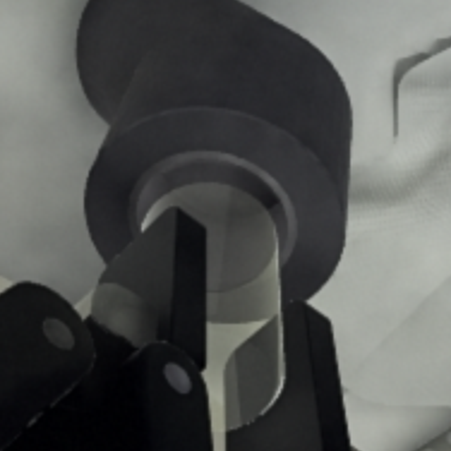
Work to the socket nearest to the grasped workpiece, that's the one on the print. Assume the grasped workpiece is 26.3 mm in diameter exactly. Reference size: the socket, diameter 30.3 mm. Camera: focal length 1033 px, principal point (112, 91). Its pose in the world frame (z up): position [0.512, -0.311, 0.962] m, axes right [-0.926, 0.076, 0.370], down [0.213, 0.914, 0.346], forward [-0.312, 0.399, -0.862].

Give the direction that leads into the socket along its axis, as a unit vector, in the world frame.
[-0.58, -0.08, -0.81]
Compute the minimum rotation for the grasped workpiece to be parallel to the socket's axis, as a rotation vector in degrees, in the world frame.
[-1, 8, 0]
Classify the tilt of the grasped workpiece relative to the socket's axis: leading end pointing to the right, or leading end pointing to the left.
Left
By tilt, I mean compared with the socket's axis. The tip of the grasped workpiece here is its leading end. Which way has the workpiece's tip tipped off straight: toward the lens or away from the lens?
Away from the lens, by 2°.
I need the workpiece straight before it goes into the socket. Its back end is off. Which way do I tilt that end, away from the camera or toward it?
Away from the camera.
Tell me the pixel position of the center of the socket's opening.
(210, 223)
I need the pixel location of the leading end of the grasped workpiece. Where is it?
(208, 239)
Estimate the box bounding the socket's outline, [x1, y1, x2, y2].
[136, 158, 287, 283]
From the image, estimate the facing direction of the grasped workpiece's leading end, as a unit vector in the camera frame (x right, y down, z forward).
[0.09, -0.47, 0.88]
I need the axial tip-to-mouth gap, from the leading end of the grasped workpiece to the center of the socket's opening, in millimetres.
4.8
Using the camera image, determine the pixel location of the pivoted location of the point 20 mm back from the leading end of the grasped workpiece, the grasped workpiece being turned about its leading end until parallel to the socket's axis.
(191, 306)
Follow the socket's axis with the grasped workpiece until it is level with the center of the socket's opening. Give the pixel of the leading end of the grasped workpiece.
(211, 225)
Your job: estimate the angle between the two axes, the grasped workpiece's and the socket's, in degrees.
8
